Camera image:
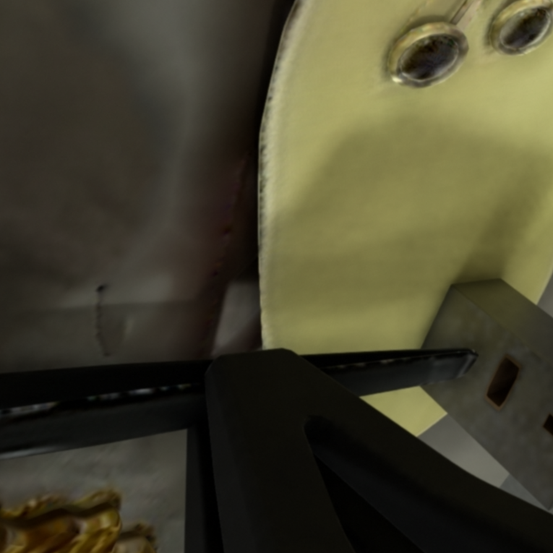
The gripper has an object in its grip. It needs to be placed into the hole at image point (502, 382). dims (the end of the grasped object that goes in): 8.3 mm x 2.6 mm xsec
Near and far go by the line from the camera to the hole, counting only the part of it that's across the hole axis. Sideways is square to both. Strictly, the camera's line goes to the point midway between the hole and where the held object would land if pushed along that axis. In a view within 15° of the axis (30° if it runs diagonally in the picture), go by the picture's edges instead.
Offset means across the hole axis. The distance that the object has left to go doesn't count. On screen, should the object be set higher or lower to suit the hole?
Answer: lower

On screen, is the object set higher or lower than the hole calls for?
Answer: higher

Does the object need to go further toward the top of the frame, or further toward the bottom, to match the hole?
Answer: Further toward the bottom

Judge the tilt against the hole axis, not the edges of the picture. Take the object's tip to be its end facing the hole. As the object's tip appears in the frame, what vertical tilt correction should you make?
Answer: Tip tilted up

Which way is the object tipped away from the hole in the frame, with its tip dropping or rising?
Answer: dropping

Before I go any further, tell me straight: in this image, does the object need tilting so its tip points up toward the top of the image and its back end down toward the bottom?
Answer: Yes

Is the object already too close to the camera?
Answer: No

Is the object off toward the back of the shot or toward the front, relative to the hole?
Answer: Toward the back

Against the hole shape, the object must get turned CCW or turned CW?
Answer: CCW
